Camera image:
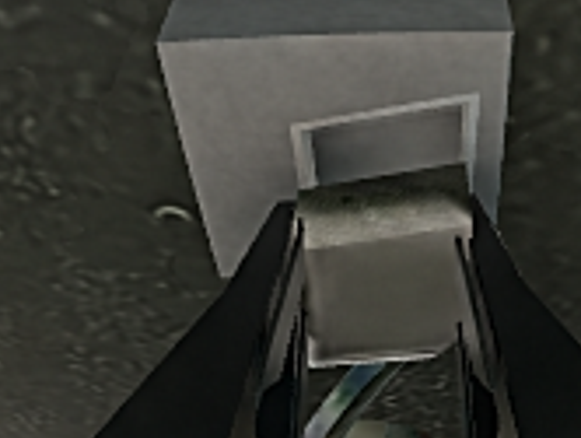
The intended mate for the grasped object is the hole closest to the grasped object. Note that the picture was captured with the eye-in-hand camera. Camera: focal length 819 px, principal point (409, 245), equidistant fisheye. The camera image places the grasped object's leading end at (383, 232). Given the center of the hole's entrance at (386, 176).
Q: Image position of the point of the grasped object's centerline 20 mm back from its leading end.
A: (382, 310)
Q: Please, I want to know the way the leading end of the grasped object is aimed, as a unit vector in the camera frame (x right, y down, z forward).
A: [-0.01, -0.76, 0.65]
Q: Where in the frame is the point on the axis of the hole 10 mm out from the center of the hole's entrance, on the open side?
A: (385, 208)
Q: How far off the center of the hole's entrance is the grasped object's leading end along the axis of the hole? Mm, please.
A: 19 mm
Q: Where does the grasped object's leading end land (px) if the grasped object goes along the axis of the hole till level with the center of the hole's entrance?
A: (384, 169)
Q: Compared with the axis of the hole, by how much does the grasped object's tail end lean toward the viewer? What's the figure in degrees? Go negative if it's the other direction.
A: 0
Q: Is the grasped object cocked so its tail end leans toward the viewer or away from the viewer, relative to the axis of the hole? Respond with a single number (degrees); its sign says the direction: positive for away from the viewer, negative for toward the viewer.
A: 0
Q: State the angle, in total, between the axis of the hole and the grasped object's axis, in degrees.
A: 0°
